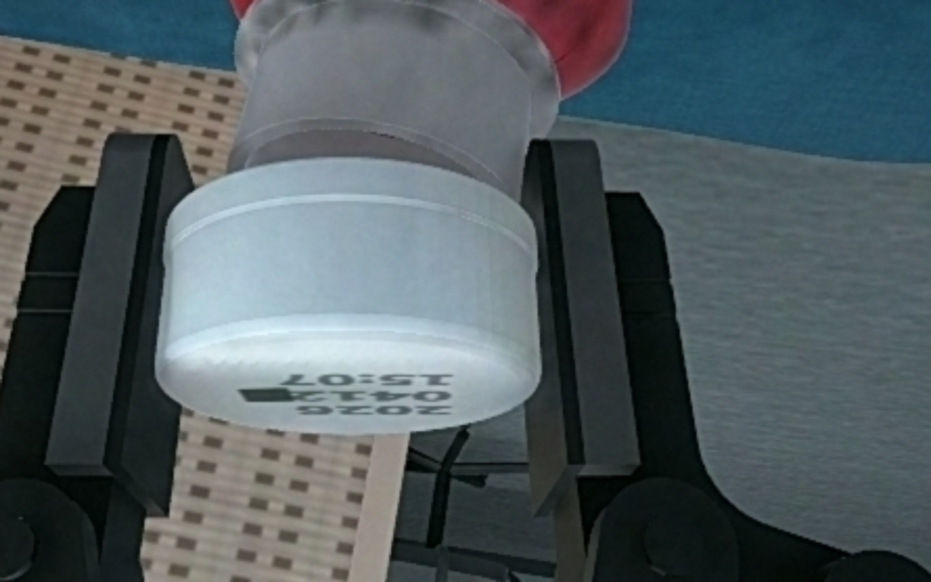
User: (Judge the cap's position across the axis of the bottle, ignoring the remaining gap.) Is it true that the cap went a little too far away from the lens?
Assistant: No
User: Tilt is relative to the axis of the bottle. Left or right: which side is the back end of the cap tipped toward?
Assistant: Right
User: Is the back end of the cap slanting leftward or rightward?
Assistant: It slants rightward.
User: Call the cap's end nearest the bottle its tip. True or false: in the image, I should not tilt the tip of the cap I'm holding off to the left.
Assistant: True
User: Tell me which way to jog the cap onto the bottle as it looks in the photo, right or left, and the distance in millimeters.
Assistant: Right, 1.0 millimeters
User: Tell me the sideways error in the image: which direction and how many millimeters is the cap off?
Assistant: Left, 1.0 mm
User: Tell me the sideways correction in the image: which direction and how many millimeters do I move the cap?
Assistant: Right, 1.0 mm
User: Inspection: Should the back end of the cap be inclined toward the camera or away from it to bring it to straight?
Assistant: The back end should be inclined 2° toward the camera.
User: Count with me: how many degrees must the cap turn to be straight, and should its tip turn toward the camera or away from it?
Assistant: 2 degrees, away from the camera.
